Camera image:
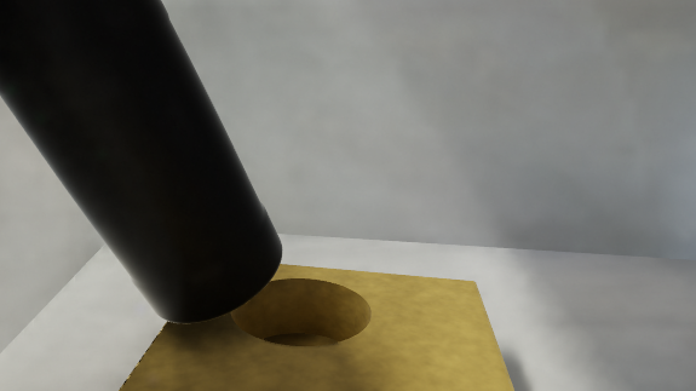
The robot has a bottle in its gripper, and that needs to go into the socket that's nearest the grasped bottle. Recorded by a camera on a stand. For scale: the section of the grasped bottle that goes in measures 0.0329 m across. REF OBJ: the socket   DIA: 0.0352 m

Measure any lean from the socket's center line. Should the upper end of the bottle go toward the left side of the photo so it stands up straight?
No
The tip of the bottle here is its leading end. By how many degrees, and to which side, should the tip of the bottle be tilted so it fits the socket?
24° to the left
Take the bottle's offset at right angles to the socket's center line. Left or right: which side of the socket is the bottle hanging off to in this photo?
left
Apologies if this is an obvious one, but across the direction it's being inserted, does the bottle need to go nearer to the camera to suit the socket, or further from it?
further
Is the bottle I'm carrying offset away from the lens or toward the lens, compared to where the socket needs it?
It's offset toward the lens.
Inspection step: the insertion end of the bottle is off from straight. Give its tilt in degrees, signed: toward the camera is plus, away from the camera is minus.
-11°
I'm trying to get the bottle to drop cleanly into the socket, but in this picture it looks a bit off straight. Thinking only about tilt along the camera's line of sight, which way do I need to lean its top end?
Away from the camera
